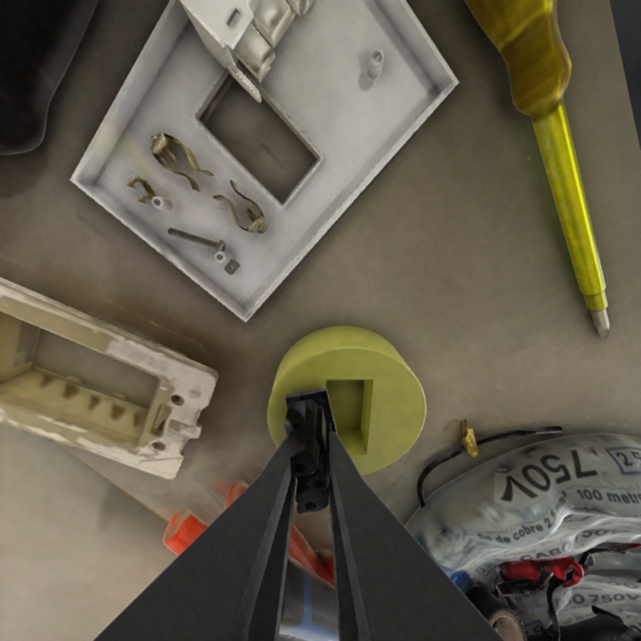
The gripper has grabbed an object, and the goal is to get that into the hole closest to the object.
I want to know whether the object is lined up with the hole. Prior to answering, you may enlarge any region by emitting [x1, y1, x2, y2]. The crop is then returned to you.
[200, 330, 380, 510]
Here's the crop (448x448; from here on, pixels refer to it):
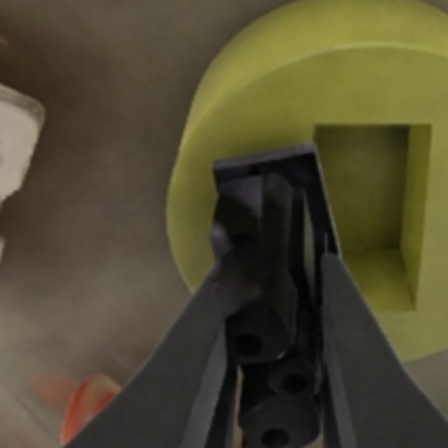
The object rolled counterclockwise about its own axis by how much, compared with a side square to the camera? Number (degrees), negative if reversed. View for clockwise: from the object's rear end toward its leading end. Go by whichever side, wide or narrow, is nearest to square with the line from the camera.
11
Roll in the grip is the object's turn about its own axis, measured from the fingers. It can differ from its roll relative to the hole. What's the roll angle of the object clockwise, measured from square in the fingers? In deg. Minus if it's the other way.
-12
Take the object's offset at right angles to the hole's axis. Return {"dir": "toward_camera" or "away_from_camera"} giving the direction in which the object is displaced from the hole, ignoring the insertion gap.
{"dir": "away_from_camera"}
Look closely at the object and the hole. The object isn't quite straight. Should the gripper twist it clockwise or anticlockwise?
clockwise
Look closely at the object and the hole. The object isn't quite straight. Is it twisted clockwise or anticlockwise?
anticlockwise
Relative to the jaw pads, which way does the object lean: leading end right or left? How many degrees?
1° left
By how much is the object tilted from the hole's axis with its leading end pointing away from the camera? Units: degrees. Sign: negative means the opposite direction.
-1
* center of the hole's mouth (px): (366, 223)
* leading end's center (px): (286, 239)
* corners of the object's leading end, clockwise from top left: (210, 160), (315, 140), (354, 310), (260, 327)
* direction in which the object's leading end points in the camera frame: [-0.03, -0.33, 0.94]
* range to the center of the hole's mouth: 11.9 cm
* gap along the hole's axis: 0.001 m
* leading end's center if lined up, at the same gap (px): (367, 228)
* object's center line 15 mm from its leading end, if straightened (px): (286, 308)
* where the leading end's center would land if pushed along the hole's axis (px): (286, 235)
